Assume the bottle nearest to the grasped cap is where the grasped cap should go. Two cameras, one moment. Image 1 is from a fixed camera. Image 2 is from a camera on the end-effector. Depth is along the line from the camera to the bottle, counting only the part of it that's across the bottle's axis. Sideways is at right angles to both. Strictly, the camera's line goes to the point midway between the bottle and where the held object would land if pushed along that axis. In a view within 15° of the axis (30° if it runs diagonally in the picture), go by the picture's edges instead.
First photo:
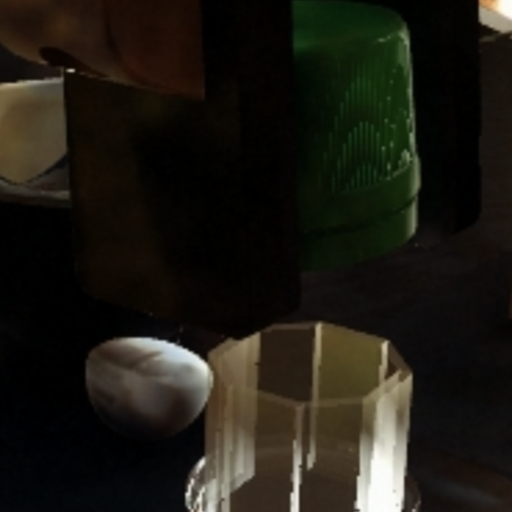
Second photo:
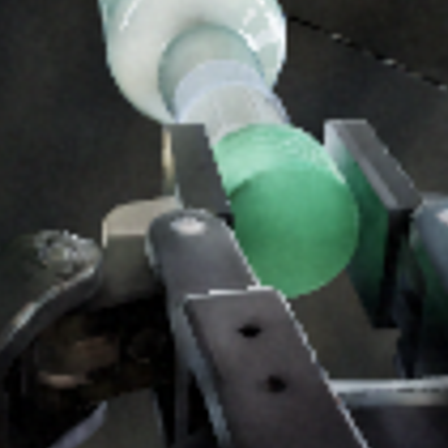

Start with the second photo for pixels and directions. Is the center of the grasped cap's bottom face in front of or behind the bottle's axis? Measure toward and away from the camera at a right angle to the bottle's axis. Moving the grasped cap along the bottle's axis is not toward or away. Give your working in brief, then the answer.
The second photo: leading end at (263, 183), bottle at (246, 166)
The first photo: leading end at (292, 232), bottle at (309, 362)
Let g be the gap along the axis, d the offset away from the second photo's camera, and s the offset to the right in the second photo
s ≈ 1.8 mm
In the second photo it looks 4.3 mm out along the axis: 0.52 g + 0.85 d - 0.01 s = 4.3
In the first photo it looks 12.9 mm out along the axis: 0.9 g - 0.1 d + 0.42 s = 12.9
Solving: g = 13.2 mm, d = -3.0 mm
Answer: in front

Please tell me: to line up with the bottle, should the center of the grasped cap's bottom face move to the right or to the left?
left

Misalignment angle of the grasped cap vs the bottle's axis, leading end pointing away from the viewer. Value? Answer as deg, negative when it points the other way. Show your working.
If it were straight, the grasped cap would be seen about 33° from end-on
It's seen about 26° from end-on
Its back end leans 33 - 26 = 7° toward the viewer, so its leading end points away from the viewer
Answer: 7
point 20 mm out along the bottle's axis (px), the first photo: (320, 176)
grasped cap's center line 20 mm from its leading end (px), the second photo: (286, 231)
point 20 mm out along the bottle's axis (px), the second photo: (267, 219)
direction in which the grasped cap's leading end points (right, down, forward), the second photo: [-0.06, -0.30, 0.95]
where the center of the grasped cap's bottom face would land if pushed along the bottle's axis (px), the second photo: (249, 150)
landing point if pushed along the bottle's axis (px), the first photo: (286, 351)

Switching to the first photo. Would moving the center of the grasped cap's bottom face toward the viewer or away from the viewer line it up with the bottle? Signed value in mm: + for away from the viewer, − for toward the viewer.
-2.5

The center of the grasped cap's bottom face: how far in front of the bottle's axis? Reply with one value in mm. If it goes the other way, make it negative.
-2.5
